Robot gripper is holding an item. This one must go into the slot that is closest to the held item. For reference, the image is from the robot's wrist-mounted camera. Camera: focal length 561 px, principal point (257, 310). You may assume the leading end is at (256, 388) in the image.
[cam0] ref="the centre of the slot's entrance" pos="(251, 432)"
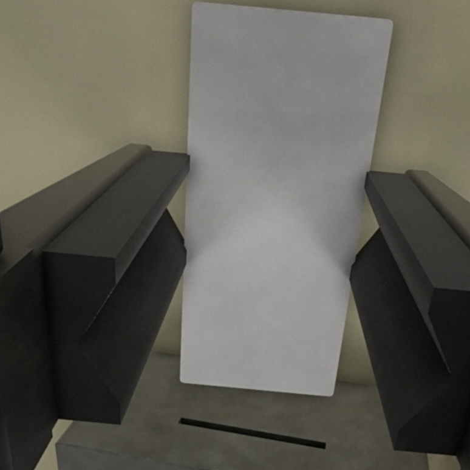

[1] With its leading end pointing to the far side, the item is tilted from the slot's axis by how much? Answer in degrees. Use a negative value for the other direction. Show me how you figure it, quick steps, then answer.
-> If it were straight, the item would be seen about 55° from end-on
It's seen about 58° from end-on
Its back end leans 58 - 55 = 3° to the far side, so its leading end points to the near side
=> -3

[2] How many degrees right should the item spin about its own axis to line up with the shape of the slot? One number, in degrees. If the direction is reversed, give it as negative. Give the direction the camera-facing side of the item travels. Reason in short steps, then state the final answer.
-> Across its leading end, its midline runs from (180, 381) to (332, 395)
Matched to the slot, that would run from (182, 375) to (332, 401)
So it's rolled about 8° right
=> -8

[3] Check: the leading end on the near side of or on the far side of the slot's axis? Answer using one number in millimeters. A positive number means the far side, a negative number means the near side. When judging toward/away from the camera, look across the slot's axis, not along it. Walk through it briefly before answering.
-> Leading end at (256, 388), slot at (251, 432)
Gap along the axis ≈ 14.0 mm
Pushed straight in, it lands at (252, 437)
Its miss has a component of 4.8 px to the near side
Scale that way ≈ 2.76 px/mm
Offset = 4.8 / 2.76 = 1.7 mm
=> -1.7

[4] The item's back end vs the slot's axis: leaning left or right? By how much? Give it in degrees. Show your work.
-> Leading end at (256, 388)
50 mm back along its center line: (278, 158)
If it were straight, that would be at (274, 160)
The difference has a component of 4.5 px right
At about 5.43 px/mm, that's 4.5 / 5.43 = 0.8 mm
Its back end leans asin(0.8 / 50) = 1° that way, so its leading end points left
=> Right, 1 degree
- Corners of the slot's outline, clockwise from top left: (180, 417), (326, 442), (325, 449), (177, 423)
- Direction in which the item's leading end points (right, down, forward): [-0.08, 0.91, 0.40]
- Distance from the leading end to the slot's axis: 1.8 mm
